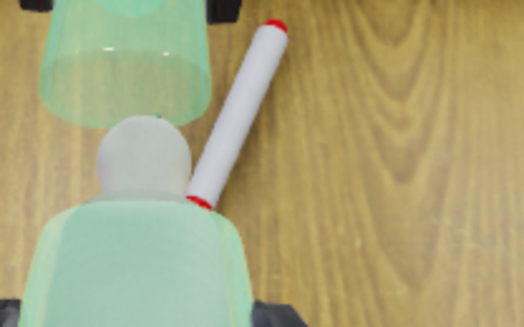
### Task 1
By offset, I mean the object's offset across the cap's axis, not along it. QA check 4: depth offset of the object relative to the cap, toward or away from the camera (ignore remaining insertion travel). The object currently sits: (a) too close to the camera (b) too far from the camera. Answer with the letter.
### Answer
b
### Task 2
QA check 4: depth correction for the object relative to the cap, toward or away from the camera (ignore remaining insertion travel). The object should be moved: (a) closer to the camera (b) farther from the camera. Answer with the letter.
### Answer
a
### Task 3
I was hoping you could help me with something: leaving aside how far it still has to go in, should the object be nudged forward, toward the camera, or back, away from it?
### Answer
forward
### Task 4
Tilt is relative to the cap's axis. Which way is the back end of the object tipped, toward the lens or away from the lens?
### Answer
Toward the lens
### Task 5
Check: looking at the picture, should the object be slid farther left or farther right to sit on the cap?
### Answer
Farther left
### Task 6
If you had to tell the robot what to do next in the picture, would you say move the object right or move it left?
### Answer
I'd say move it left.
